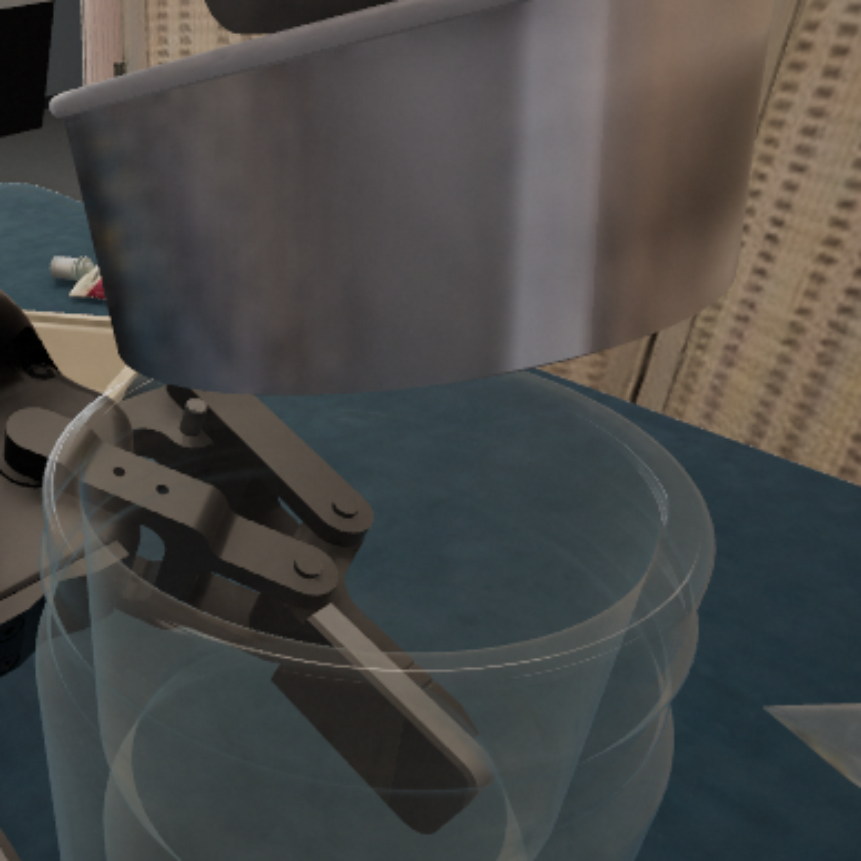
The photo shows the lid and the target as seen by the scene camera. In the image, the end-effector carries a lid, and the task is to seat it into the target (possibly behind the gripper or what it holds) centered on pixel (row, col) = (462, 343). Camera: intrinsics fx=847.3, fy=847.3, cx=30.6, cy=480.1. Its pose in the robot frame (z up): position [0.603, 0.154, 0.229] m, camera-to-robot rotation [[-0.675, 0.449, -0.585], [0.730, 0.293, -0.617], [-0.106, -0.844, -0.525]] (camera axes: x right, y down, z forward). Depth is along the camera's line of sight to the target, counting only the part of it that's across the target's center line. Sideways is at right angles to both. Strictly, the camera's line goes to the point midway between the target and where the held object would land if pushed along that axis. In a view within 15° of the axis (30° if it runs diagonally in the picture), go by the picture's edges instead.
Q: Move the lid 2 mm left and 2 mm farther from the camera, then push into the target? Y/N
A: No. Swing the lid's top 10 deg right and 6 deg closer to the camera, pivoting on its lower end. Then make that move, and push it straight in.
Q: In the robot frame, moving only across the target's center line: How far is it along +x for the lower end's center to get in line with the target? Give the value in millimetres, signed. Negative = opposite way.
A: -1
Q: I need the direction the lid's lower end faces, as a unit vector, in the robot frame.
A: [0.03, 0.19, -0.98]
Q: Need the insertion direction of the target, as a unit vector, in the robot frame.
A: [0.00, 0.00, -1.00]
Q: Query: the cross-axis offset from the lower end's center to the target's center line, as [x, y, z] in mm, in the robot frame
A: [-1.0, -2.7, 0.0]
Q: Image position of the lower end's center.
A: (385, 296)
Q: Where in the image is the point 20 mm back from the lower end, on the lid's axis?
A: (368, 47)
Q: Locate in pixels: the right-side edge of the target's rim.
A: (662, 490)
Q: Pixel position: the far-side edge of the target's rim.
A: (357, 352)
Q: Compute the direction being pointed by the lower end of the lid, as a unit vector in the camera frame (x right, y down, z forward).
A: [0.23, 0.90, 0.38]
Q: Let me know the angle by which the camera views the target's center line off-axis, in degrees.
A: 59 deg
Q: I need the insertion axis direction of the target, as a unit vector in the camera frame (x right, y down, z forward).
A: [0.11, 0.84, 0.53]
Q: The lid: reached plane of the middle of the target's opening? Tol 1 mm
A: no
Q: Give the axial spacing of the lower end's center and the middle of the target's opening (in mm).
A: 18 mm
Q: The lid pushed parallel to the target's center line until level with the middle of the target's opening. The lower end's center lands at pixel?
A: (364, 474)
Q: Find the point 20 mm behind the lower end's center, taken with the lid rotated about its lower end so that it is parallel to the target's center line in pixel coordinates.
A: (415, 41)
